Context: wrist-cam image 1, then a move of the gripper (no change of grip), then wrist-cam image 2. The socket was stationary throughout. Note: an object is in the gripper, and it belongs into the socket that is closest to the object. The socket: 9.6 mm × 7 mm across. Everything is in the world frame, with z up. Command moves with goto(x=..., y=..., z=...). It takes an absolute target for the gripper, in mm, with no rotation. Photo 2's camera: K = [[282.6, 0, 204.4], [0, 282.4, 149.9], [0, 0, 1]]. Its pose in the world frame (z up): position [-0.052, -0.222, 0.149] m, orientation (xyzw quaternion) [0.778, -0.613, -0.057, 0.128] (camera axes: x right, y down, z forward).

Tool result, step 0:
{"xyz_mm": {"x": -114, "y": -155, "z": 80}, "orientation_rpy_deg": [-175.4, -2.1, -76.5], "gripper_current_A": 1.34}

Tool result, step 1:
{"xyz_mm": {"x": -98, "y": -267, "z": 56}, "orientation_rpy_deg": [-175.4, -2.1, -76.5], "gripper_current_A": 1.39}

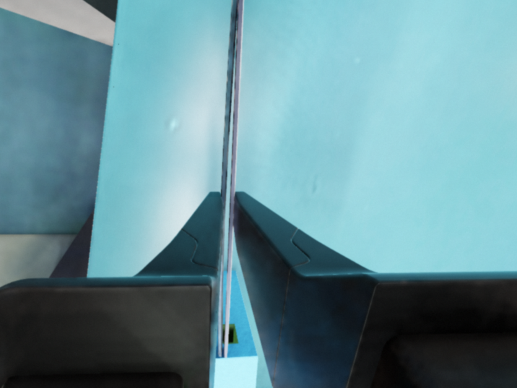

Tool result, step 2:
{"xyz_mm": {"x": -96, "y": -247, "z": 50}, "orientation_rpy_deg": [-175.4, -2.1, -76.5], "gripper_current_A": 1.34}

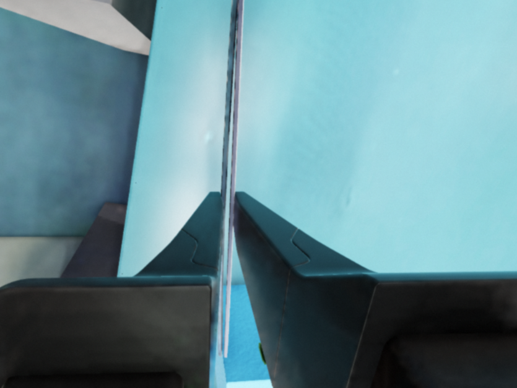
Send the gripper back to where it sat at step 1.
goto(x=-98, y=-267, z=56)
